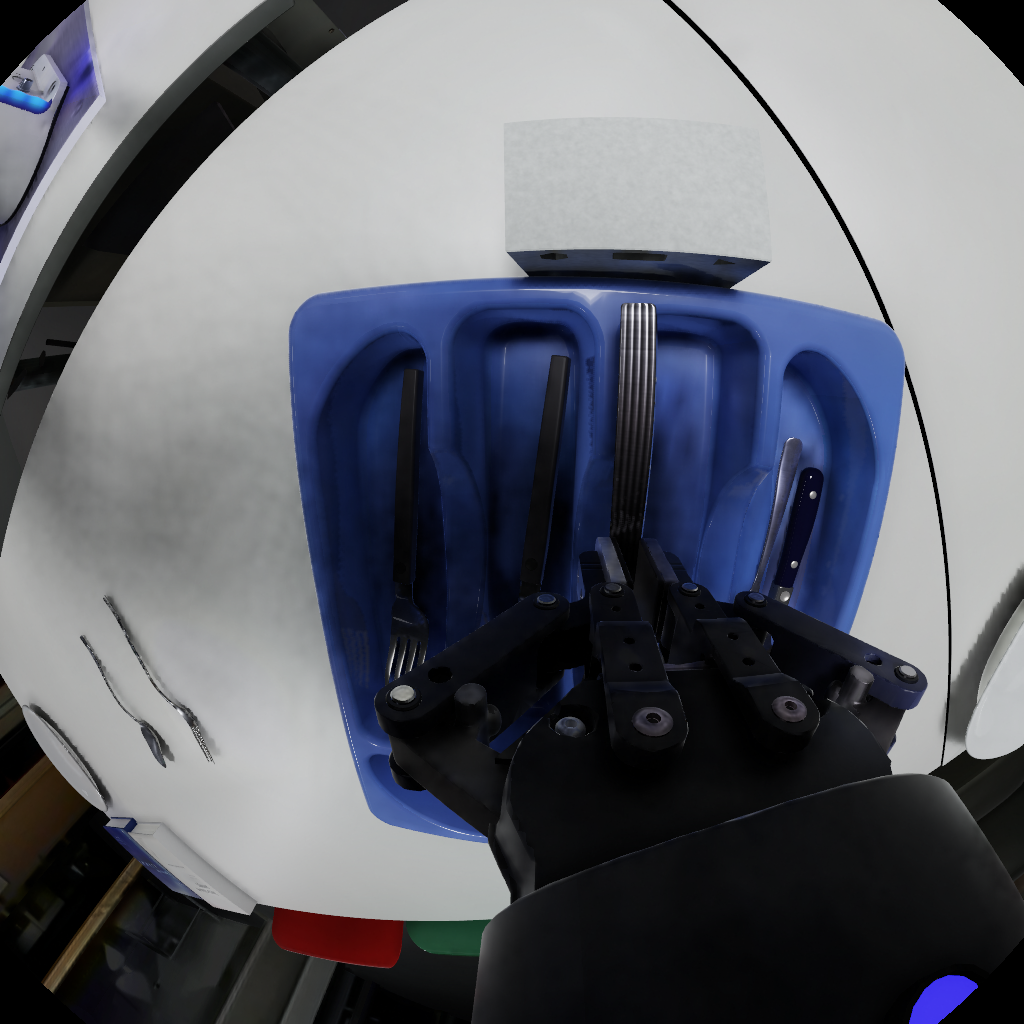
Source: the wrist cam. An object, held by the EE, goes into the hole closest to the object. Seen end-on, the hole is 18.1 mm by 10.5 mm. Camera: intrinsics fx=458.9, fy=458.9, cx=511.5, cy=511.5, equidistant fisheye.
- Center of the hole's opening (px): (639, 256)
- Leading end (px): (639, 303)
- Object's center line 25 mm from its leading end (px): (637, 377)
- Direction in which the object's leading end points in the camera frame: [0.00, -0.95, -0.33]
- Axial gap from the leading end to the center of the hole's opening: 17 mm
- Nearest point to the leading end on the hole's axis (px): (640, 304)
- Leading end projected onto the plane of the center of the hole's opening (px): (638, 255)
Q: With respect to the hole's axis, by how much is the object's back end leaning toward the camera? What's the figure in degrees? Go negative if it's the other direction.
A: -1
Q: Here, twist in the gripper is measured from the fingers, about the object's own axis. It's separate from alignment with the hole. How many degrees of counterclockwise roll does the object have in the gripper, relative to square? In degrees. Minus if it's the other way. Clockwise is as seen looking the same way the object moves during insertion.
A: 20
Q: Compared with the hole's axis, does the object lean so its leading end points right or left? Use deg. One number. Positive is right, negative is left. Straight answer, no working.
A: 1
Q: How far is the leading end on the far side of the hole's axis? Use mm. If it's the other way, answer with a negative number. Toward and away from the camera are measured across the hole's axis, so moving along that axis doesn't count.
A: -2
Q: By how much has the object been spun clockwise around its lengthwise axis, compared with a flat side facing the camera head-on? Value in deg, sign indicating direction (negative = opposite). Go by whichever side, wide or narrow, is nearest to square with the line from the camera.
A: -8
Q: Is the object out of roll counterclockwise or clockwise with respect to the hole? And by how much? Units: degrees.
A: 11 deg counterclockwise
